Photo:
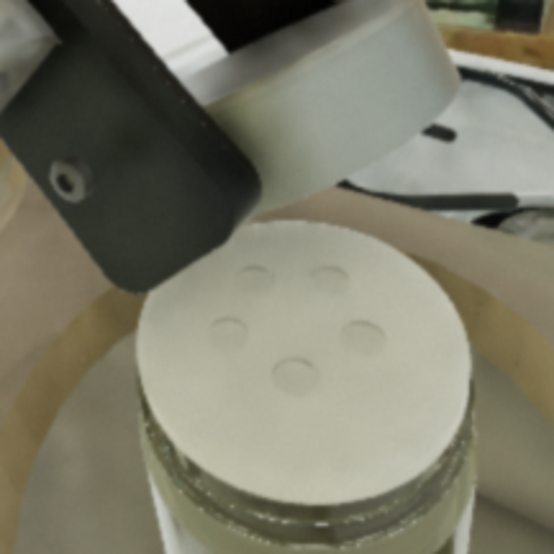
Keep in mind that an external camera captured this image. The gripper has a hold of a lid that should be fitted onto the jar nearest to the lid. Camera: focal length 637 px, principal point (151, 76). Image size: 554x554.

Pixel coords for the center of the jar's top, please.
(292, 318)

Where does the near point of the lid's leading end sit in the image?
(277, 210)

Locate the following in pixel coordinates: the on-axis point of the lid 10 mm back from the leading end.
(262, 78)

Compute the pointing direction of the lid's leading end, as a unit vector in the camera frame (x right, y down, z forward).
[0.45, 0.89, 0.06]

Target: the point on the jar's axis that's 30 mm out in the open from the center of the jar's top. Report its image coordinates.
(279, 105)

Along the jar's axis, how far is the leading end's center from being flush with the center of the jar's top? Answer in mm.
14.5 mm

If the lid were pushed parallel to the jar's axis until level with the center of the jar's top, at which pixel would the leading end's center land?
(299, 227)

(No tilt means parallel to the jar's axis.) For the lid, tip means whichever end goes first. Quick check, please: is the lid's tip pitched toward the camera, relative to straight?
Yes

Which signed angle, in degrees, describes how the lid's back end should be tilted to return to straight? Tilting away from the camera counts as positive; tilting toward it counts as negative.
-17°

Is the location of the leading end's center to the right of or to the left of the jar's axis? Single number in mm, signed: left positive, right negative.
-1.6

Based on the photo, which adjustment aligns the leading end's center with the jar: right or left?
Left

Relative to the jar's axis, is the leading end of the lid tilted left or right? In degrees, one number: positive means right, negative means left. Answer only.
+22

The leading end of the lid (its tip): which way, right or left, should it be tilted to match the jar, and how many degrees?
Left, 22°

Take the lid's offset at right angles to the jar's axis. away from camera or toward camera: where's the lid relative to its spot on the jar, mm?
away from camera, 17.1 mm

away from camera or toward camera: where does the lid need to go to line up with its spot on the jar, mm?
toward camera, 17.1 mm
